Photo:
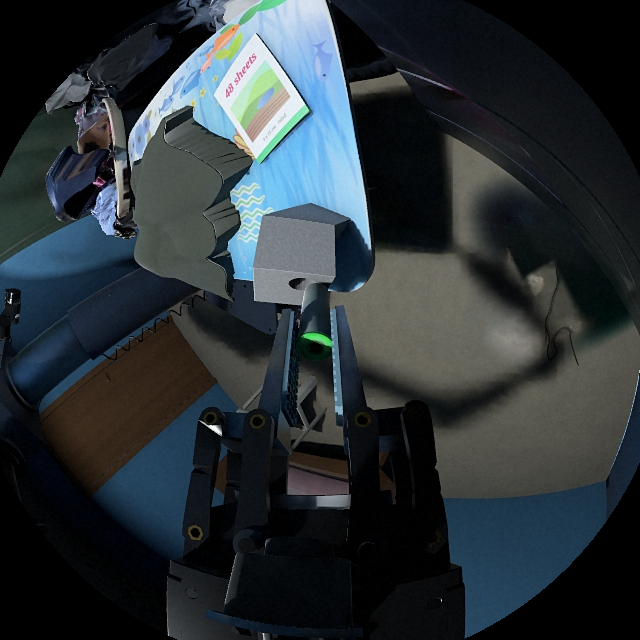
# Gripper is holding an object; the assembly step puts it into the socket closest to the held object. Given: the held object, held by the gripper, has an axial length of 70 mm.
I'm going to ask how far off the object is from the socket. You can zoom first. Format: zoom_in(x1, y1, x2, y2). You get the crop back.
zoom_in(250, 250, 370, 370)
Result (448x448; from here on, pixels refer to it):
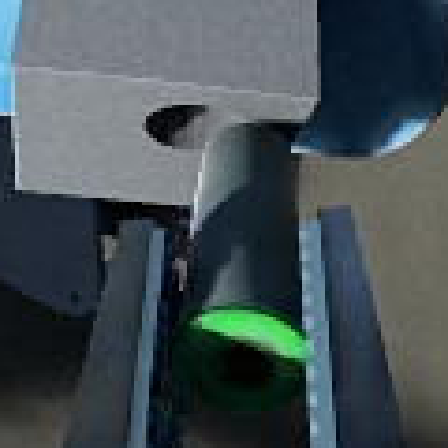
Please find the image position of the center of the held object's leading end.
[248, 159]
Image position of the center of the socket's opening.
[197, 128]
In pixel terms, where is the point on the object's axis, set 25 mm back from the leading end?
[245, 217]
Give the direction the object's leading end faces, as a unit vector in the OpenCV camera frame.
[0.01, -0.53, 0.85]
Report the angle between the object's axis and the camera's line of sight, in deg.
26
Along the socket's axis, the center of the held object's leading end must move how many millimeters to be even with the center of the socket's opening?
6.6 mm
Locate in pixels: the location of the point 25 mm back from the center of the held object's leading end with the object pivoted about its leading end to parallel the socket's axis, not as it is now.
[246, 273]
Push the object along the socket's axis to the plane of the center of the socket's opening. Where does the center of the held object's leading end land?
[249, 130]
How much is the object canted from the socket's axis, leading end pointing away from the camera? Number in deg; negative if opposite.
39
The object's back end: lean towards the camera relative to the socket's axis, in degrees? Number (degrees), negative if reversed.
39
